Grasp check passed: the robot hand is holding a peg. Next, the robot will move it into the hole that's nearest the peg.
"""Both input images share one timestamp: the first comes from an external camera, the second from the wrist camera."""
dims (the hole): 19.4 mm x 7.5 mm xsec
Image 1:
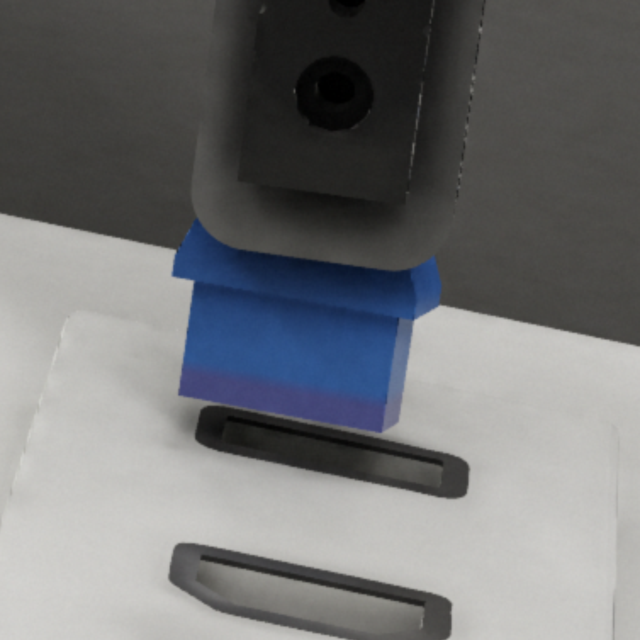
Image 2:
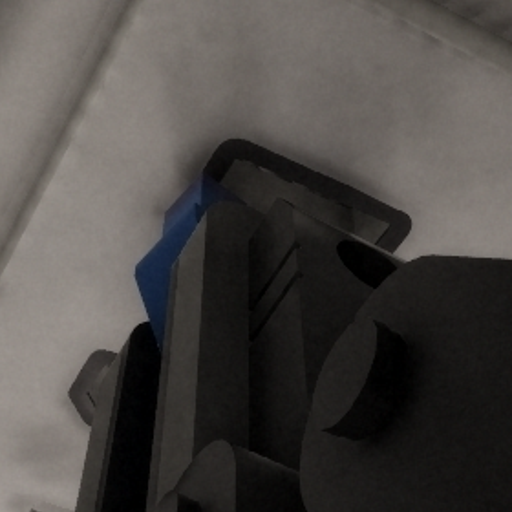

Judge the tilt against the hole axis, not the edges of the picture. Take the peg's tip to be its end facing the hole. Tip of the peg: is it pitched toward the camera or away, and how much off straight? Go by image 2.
Away, 9.0°

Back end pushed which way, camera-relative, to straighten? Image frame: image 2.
Away from the camera.

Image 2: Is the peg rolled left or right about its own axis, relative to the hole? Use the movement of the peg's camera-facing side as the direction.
Right

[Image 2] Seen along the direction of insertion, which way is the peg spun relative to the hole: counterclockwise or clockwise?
It's spun clockwise.

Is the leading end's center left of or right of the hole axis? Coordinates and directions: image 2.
Left

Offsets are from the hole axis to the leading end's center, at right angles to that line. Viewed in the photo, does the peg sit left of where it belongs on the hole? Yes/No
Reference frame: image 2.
Yes

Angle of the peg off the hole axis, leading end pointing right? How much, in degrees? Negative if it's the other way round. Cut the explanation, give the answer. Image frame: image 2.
-1.1
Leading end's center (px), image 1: [288, 409]
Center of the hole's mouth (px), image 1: [333, 451]
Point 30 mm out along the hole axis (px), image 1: [402, 123]
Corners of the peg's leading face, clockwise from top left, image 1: [177, 395], [196, 384], [398, 422], [382, 433]
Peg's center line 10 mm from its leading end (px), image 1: [304, 294]
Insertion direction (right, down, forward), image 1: [-0.18, 0.94, 0.28]
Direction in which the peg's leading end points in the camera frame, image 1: [-0.13, 0.98, 0.13]
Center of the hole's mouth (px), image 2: [299, 215]
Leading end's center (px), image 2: [250, 240]
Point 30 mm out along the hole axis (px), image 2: [306, 426]
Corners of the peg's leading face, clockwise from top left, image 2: [202, 171], [333, 266], [294, 304], [164, 213]
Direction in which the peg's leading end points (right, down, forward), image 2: [0.00, -0.56, 0.83]
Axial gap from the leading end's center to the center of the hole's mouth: 3.9 mm
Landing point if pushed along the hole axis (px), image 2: [250, 217]
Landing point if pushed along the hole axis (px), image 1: [279, 451]
